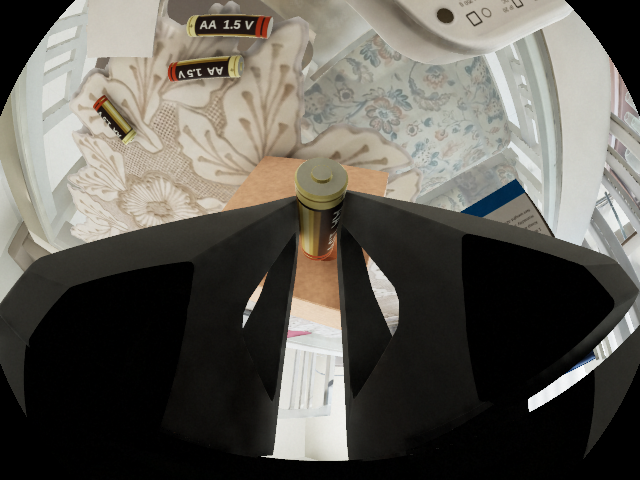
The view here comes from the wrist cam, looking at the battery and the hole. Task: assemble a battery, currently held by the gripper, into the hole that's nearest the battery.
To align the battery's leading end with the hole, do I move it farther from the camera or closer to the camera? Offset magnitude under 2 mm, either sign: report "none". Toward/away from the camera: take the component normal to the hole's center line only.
Farther
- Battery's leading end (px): (316,246)
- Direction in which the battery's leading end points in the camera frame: [-0.04, 0.40, 0.92]

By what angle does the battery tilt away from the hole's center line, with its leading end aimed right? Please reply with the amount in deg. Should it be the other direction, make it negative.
-5

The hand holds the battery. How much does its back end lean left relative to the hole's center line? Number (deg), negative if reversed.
-5
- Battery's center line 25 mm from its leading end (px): (318,218)
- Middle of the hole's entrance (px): (326,247)
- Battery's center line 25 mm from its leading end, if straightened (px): (310,206)

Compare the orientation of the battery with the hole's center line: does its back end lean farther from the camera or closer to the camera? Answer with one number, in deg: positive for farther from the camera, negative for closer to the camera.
-13

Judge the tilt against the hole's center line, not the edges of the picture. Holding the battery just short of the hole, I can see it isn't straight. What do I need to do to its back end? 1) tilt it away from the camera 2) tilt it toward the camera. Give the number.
1
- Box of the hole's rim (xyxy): [310, 234, 342, 261]

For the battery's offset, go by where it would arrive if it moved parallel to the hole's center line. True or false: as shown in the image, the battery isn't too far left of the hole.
False

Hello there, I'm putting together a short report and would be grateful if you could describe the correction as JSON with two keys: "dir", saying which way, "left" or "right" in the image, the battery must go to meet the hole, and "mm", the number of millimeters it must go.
{"dir": "right", "mm": 4}
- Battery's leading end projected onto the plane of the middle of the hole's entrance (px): (319,259)
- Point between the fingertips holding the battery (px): (319,210)
